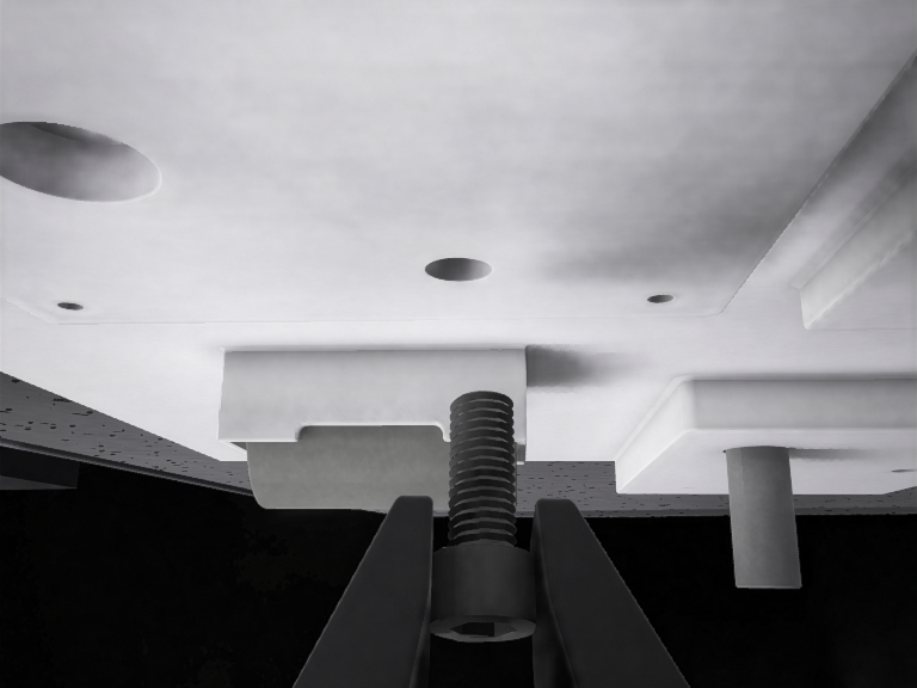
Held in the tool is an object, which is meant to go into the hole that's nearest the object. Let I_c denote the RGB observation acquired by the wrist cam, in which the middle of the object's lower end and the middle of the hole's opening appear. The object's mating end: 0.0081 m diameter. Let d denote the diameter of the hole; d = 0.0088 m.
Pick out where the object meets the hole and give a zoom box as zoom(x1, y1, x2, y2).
zoom(220, 168, 740, 688)
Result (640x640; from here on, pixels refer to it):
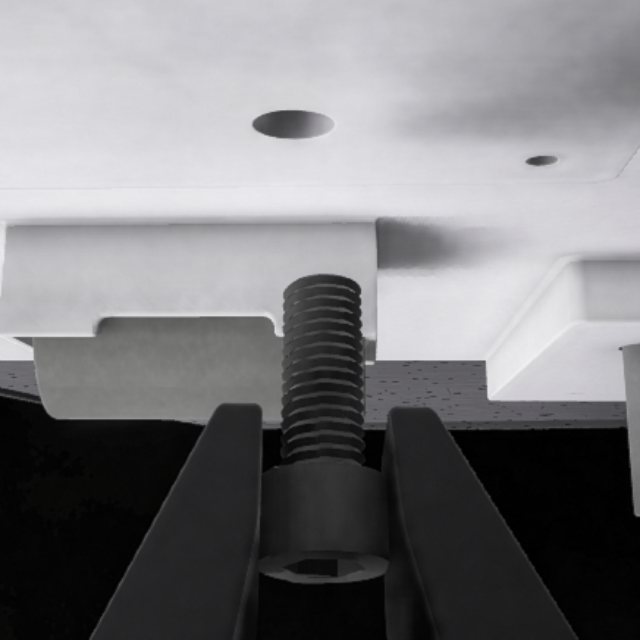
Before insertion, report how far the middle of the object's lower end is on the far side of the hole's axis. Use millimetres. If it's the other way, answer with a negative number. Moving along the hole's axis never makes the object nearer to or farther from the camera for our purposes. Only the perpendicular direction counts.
-0.3
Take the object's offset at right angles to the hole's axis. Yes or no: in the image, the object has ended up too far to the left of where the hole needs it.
No
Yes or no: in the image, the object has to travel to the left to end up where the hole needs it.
Yes
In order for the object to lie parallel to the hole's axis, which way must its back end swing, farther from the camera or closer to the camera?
Farther
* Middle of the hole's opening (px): [293, 126]
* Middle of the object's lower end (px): [322, 290]
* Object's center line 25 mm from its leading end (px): [323, 532]
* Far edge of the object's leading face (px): [321, 308]
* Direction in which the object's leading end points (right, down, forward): [0.01, -0.86, 0.52]
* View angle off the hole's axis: 69.5°
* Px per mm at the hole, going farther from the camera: 3.2
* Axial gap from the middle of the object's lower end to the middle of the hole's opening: 18.4 mm
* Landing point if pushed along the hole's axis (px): [322, 125]
